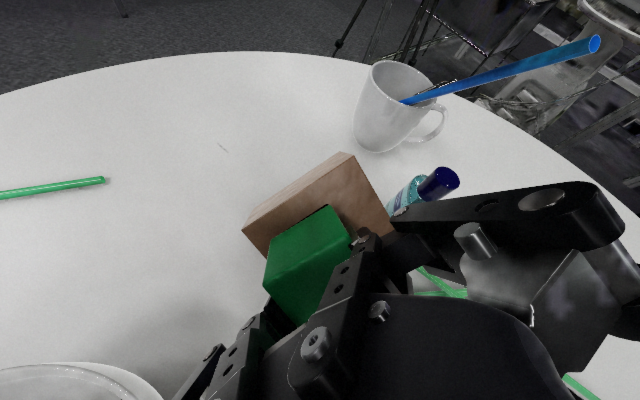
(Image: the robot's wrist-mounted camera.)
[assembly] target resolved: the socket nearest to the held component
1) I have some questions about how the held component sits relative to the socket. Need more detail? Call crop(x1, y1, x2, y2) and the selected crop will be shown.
crop(230, 160, 410, 340)
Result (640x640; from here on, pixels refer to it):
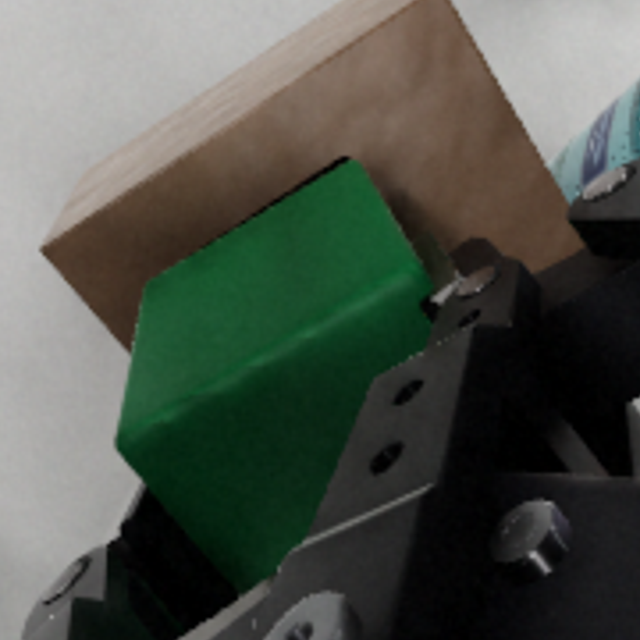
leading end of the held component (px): (310, 311)
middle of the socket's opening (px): (311, 306)
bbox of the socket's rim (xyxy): [146, 152, 466, 446]
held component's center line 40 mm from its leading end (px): (341, 436)
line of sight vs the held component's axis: 29.7°
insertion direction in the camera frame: [-0.11, -0.27, 0.95]
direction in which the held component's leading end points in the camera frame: [-0.13, -0.28, 0.95]
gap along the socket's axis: 7.4 mm
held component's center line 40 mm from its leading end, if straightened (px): (336, 435)
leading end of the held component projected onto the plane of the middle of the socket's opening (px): (307, 294)
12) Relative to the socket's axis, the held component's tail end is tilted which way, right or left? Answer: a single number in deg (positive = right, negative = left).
1.0
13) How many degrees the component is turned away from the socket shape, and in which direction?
2.6° clockwise
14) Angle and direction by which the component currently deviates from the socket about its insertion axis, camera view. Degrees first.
2.6° clockwise
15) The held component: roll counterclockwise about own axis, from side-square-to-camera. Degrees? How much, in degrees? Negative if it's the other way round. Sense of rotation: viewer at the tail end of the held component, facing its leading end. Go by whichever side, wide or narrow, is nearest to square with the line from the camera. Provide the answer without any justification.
18.2
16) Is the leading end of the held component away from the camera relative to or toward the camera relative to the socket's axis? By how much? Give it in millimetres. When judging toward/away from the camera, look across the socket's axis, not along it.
toward, 3.1 mm
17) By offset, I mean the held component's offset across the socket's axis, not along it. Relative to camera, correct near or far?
Far
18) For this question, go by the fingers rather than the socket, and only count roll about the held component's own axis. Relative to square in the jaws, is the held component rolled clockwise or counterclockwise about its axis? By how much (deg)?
clockwise, 6.6°
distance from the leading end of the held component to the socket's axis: 3.2 mm
